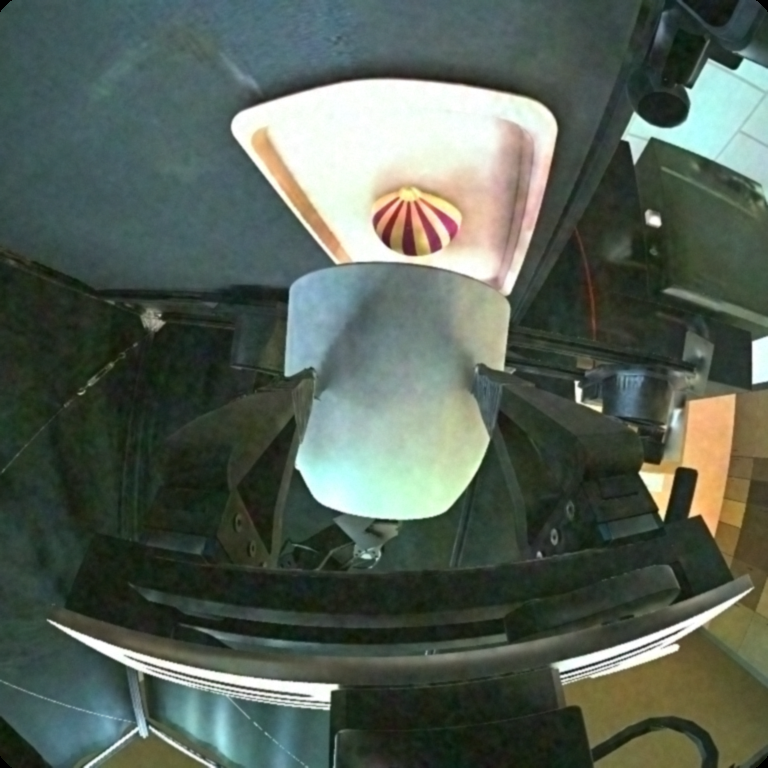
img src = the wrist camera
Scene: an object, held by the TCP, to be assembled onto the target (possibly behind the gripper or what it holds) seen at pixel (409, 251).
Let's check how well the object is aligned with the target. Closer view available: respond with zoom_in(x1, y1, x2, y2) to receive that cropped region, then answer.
zoom_in(230, 100, 600, 470)
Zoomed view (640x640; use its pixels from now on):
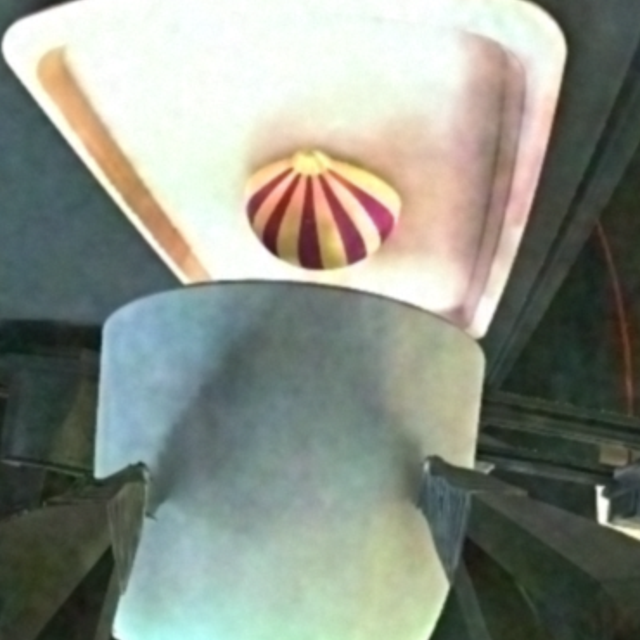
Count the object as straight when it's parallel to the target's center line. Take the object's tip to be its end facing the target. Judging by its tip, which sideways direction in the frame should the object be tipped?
Right
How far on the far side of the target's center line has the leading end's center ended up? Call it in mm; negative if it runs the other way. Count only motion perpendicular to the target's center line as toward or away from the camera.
-1.8
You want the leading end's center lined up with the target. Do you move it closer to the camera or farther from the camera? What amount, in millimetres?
1.8 mm farther
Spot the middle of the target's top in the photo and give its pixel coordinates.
[310, 262]
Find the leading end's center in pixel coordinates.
[293, 353]
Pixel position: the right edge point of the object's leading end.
[473, 373]
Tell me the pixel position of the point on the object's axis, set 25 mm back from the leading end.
[287, 426]
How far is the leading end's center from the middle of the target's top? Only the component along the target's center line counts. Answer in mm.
34.9 mm
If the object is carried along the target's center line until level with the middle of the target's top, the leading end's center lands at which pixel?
[310, 260]
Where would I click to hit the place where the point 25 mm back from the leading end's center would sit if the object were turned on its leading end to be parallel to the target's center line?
[280, 425]
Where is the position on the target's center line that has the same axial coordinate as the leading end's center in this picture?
[294, 354]
